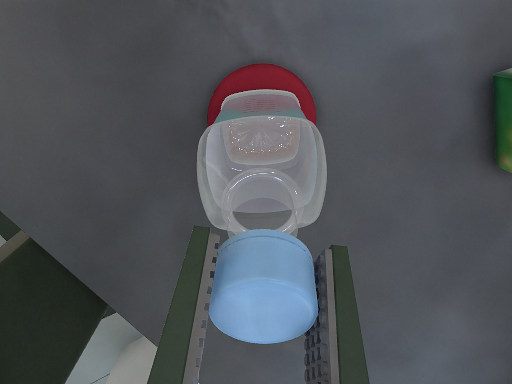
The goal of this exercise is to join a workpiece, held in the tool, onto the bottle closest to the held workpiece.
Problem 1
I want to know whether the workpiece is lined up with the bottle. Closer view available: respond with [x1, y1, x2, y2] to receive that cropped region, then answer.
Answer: [110, 104, 390, 384]
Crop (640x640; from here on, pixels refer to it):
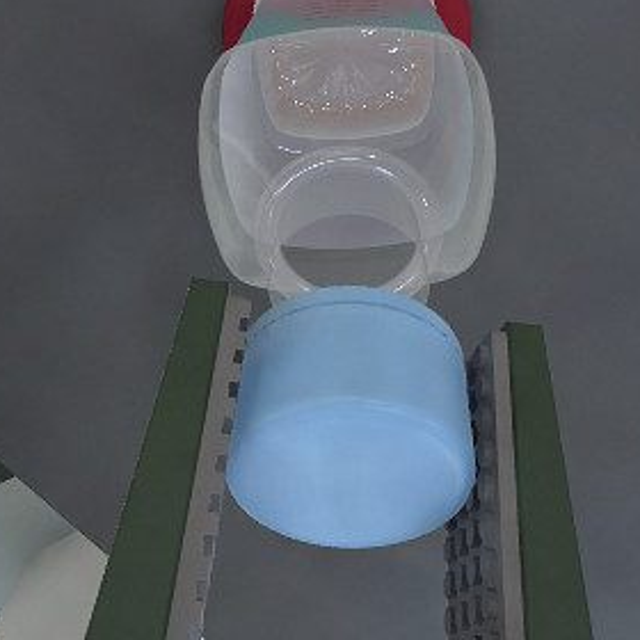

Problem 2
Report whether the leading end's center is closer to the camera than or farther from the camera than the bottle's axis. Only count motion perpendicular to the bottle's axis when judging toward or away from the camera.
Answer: farther

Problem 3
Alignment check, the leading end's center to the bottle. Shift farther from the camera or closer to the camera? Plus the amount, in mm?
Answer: 5.0 mm closer

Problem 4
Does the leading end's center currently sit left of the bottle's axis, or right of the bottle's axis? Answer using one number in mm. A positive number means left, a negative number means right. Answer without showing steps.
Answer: -0.2

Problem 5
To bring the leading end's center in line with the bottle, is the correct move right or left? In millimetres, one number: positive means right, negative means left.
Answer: -0.2

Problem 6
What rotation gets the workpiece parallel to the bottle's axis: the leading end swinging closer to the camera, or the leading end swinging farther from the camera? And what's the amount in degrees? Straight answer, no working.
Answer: 12° farther

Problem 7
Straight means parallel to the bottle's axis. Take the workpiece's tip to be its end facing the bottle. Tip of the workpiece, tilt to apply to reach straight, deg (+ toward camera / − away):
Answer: -12°
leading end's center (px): [350, 365]
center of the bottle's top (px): [348, 237]
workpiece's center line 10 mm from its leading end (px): [350, 424]
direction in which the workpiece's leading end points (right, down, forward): [0.03, -0.60, 0.80]
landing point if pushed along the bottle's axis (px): [349, 262]
